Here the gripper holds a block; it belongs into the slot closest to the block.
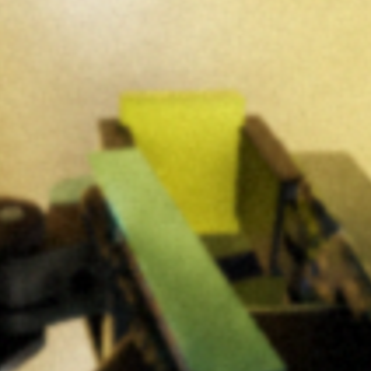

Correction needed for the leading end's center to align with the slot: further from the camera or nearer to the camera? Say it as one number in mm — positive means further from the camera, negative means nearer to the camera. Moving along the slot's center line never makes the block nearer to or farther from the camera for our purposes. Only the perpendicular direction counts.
3.1
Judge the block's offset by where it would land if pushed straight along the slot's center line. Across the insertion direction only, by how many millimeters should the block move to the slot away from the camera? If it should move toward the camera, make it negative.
+3.1 mm
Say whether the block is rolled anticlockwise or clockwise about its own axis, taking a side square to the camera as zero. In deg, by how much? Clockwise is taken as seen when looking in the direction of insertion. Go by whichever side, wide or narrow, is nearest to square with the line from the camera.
Anticlockwise, 6°
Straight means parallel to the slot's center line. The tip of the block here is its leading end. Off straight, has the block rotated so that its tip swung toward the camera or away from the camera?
Toward the camera
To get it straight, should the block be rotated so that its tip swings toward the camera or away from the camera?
Away from the camera
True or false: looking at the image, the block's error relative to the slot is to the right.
False
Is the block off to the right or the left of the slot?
It's off to the left.
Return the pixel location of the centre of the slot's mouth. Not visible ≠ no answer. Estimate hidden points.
(250, 264)
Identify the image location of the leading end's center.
(176, 226)
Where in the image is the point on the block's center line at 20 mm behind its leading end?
(178, 146)
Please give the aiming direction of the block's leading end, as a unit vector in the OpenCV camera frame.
[0.01, 0.98, 0.20]
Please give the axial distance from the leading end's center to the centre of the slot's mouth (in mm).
13.5 mm
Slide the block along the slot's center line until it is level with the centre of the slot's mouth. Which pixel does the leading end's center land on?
(184, 276)
